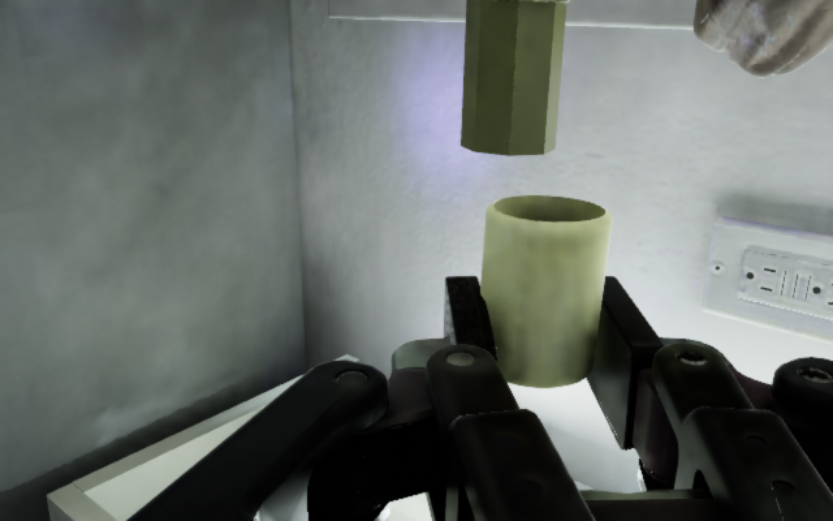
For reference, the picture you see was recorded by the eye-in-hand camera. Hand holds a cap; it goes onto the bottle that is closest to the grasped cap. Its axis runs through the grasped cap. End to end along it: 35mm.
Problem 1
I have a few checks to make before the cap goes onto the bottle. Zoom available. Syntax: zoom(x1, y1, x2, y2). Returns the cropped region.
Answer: zoom(400, 40, 800, 440)
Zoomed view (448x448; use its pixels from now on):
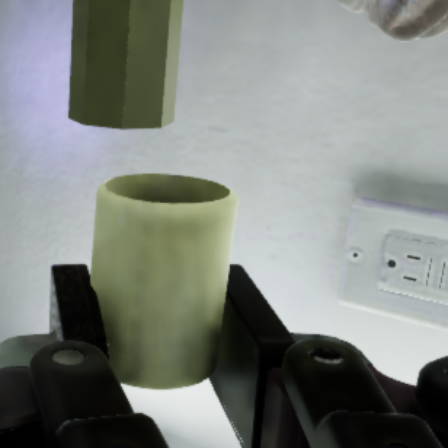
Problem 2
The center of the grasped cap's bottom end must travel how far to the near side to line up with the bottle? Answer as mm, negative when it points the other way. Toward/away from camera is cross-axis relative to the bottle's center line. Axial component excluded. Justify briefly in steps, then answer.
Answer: Leading end at [167, 187], bottle at [120, 119]
Gap along the axis ≈ 8.2 mm
Pushed straight on, it lands at [170, 141]
Its miss has a component of 19.1 px to the near side
Scale that way ≈ 0.96 px/mm
Offset = 19.1 / 0.96 = 19.9 mm
=> -19.9
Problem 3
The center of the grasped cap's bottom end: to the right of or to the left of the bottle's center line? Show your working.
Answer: Leading end at [167, 187], bottle at [120, 119]
Gap along the axis ≈ 8.2 mm
Pushed straight on, it lands at [170, 141]
Its miss has a component of 51.5 px right
Scale that way ≈ 5.39 px/mm
Offset = 51.5 / 5.39 = 9.6 mm
=> right
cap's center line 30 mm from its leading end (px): [155, 341]
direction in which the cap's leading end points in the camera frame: [0.02, -0.95, -0.31]
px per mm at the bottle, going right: 5.0
